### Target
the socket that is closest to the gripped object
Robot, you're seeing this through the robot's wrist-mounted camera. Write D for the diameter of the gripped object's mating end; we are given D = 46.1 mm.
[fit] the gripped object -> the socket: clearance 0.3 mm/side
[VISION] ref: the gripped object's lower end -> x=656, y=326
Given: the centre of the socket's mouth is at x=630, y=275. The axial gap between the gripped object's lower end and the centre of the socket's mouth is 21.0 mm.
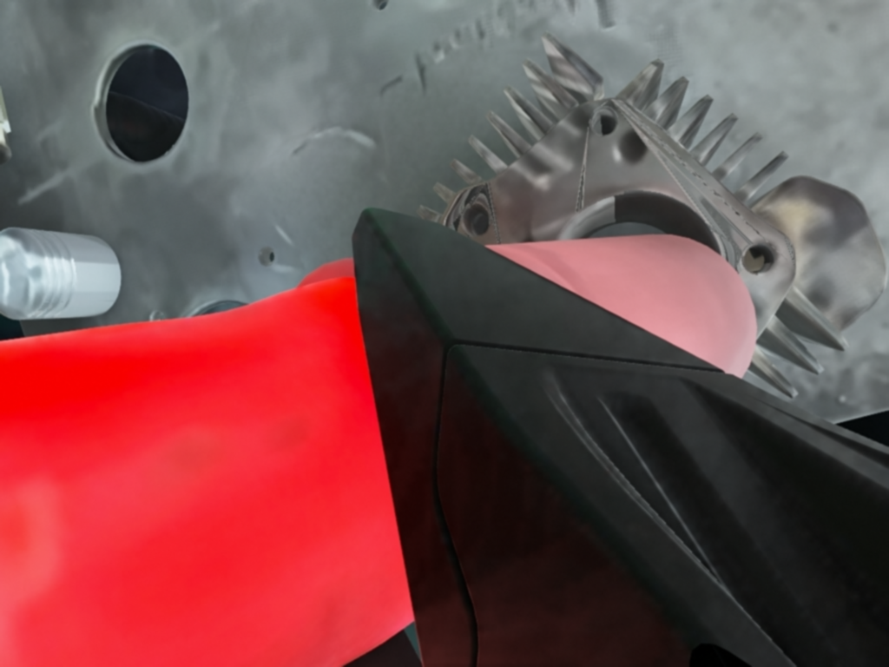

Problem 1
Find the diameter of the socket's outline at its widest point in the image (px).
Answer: 175 px
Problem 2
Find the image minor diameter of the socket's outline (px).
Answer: 162 px
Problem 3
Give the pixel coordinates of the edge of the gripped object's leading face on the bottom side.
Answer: x=657, y=414
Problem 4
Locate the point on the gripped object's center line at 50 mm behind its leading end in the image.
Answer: x=551, y=366
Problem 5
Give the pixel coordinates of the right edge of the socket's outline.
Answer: x=721, y=275
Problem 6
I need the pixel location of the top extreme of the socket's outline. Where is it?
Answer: x=632, y=191
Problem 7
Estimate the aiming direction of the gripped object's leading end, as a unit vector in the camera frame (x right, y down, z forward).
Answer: [0.67, -0.16, 0.73]
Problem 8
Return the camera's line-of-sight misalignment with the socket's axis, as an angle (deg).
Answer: 2°
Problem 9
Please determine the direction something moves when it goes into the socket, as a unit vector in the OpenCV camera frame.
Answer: [0.29, -0.07, 0.95]
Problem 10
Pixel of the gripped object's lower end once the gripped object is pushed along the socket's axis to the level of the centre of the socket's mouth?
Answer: x=651, y=322
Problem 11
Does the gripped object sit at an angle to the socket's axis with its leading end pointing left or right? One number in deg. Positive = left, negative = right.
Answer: -25
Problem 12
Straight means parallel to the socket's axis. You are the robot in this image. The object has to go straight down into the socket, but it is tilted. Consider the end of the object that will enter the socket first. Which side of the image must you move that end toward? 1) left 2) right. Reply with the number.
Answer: 1
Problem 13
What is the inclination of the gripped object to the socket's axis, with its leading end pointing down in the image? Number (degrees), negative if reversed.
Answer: -6
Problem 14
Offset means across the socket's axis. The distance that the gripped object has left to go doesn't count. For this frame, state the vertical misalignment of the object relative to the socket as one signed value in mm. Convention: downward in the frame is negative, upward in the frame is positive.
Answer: -13.4 mm
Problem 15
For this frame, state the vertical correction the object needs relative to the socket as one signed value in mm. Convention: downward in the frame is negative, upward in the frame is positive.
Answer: +13.4 mm
